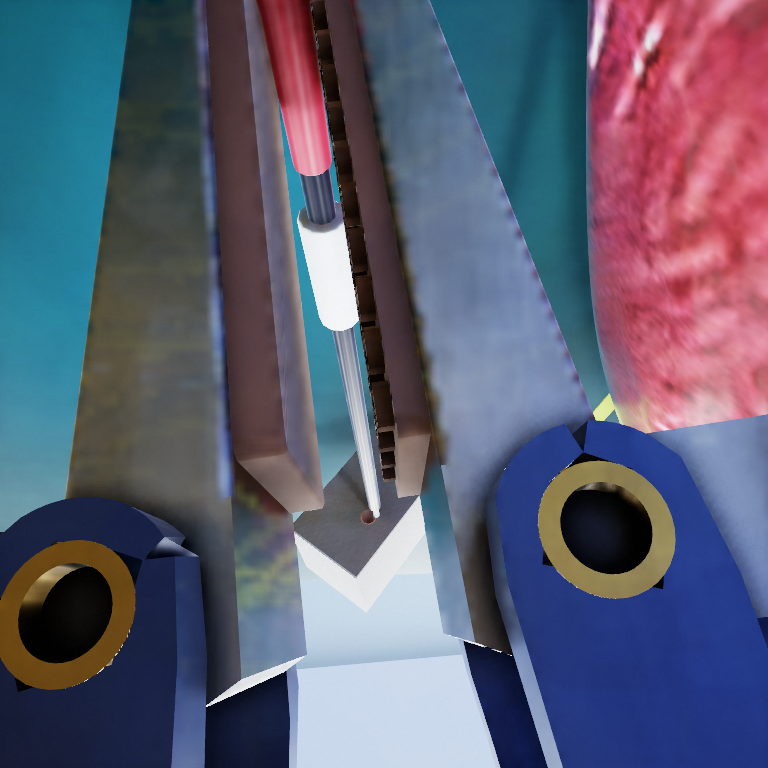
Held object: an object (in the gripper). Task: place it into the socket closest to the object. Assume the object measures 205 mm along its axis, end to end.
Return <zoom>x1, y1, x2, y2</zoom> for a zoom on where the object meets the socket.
<zoom>300, 430, 400, 530</zoom>
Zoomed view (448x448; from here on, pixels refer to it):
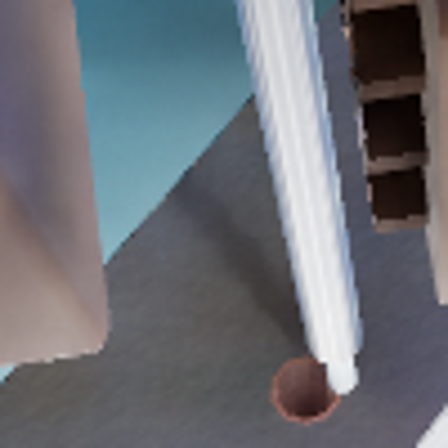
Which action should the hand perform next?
Swing the object's rear end 8 deg to the far side, pivoting on its leading end. Shift the object 3.0 mm left. Then push it straight in.
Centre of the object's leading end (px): (342, 378)
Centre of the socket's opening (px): (306, 389)
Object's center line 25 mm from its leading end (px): (322, 271)
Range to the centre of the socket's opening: 21.7 cm
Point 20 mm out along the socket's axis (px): (282, 273)
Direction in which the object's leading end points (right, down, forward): [0.04, 0.50, 0.87]
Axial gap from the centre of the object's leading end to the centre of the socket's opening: 1.1 mm
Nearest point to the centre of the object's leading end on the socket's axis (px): (304, 383)
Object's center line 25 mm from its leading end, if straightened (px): (315, 228)
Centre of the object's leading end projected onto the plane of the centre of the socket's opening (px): (343, 384)
